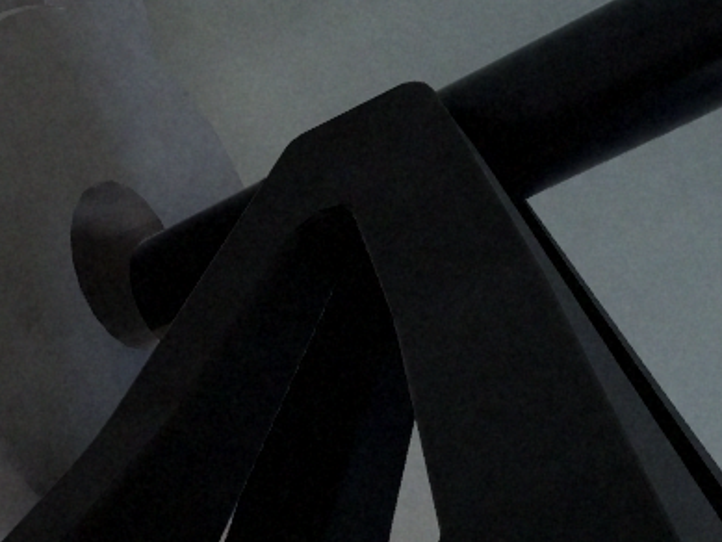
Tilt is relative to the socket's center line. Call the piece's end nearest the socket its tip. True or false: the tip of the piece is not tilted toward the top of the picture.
True

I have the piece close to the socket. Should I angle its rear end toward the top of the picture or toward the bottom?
Bottom

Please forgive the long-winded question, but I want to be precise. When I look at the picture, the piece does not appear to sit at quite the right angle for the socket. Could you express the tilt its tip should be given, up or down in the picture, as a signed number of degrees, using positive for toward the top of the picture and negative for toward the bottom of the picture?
+6.1°

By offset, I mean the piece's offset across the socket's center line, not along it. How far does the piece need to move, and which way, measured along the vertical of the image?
4.1 mm toward the top

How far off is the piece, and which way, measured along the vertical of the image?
4.1 mm toward the bottom
